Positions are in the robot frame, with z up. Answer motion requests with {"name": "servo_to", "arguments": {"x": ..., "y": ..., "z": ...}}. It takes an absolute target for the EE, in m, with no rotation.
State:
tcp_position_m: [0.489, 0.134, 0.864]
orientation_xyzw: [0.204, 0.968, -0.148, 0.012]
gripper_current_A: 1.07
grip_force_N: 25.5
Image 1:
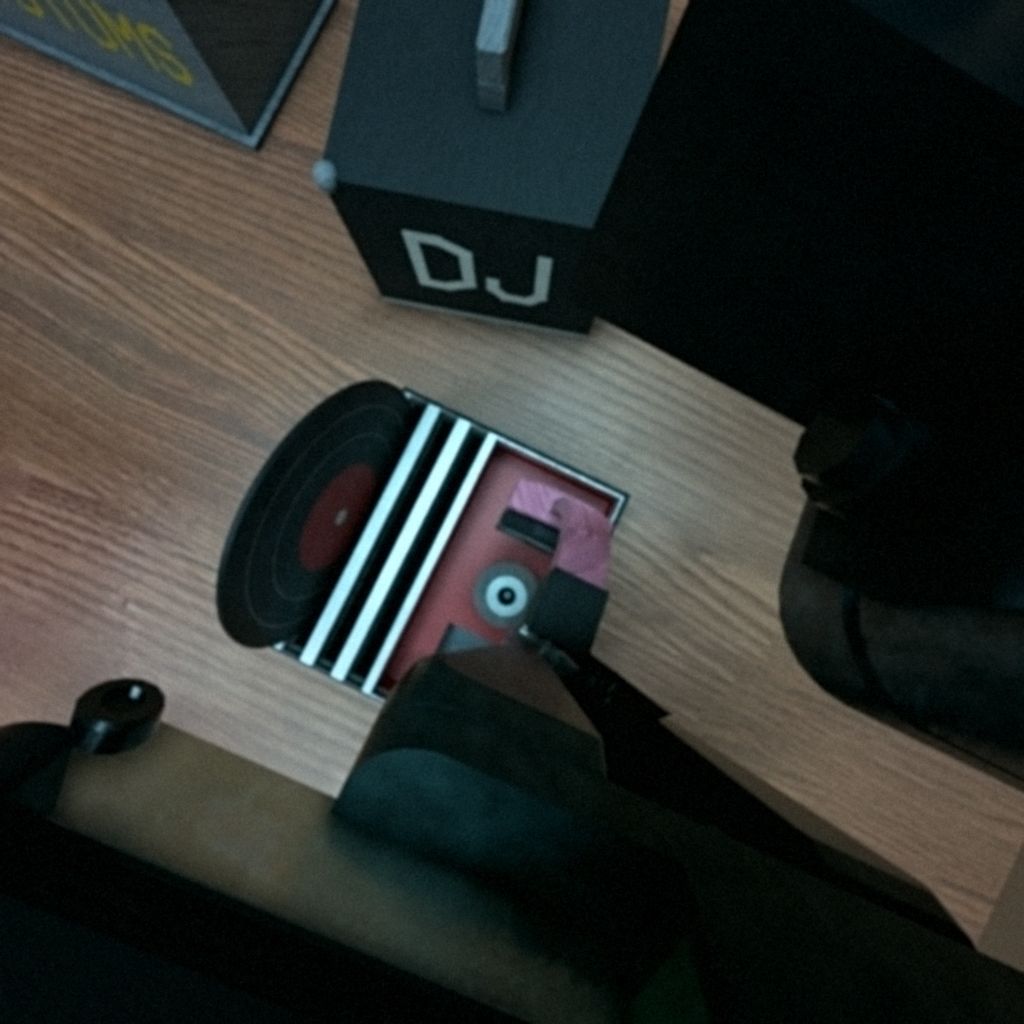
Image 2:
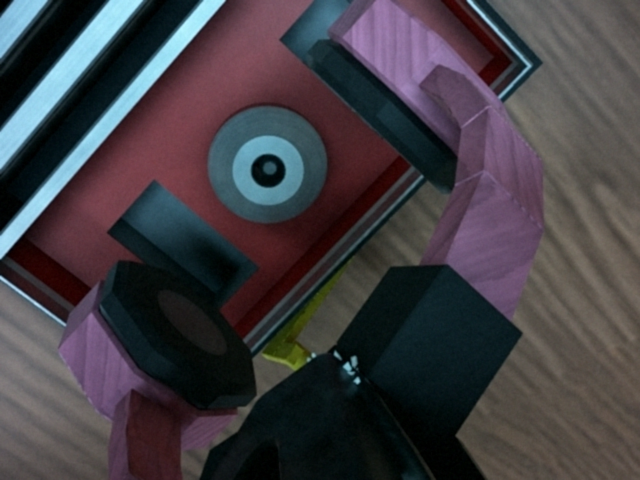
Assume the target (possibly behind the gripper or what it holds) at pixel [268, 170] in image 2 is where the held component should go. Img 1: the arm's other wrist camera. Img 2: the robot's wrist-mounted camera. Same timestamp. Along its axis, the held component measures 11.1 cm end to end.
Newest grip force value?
25.5 N
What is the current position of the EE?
[0.489, 0.134, 0.864]
